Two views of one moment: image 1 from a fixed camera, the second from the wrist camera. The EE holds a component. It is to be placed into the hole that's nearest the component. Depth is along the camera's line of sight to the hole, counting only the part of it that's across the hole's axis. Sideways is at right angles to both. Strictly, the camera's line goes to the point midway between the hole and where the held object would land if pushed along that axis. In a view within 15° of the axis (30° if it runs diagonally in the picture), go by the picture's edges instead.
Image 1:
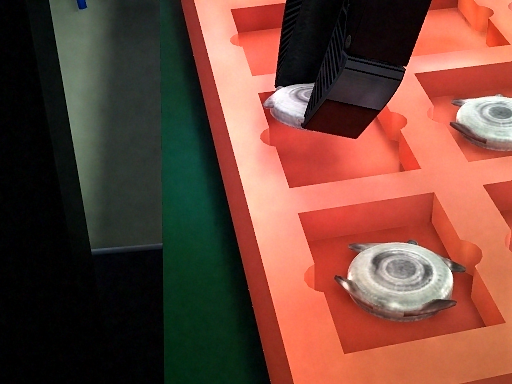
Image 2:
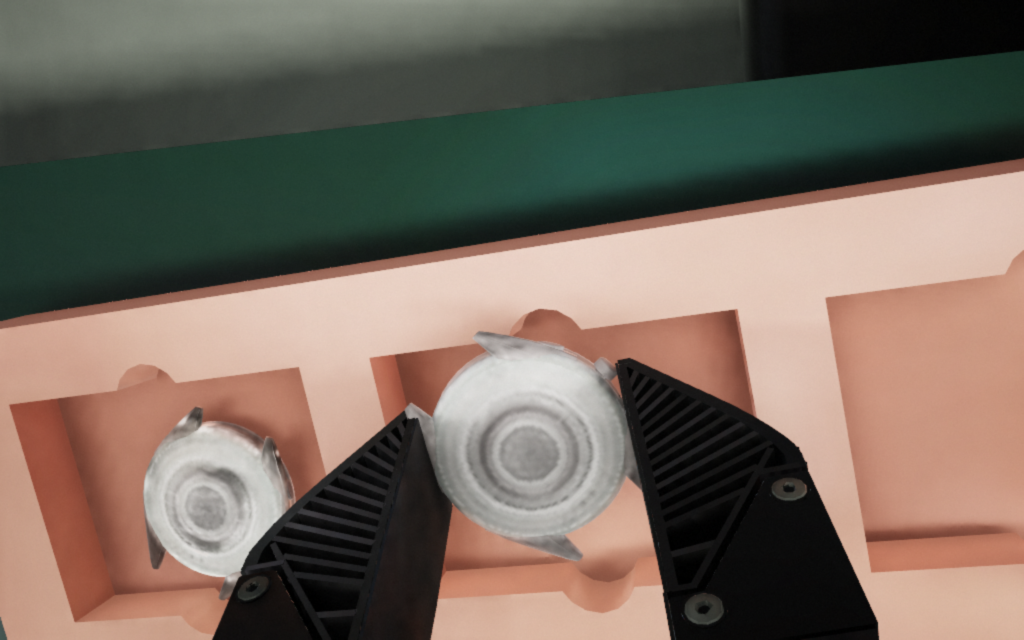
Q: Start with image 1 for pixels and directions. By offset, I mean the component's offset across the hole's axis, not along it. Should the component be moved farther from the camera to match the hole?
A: Yes

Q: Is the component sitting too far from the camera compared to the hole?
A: No

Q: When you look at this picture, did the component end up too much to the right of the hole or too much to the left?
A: left

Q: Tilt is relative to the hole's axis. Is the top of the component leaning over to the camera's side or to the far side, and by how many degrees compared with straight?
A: To the far side, 9 degrees.

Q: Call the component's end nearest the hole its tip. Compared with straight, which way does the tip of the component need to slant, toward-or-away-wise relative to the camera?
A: Away from the camera

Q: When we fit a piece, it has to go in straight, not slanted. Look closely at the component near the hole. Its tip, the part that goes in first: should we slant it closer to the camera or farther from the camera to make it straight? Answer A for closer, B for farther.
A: B

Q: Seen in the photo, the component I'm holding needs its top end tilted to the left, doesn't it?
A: Yes

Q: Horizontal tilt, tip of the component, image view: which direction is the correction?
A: Right
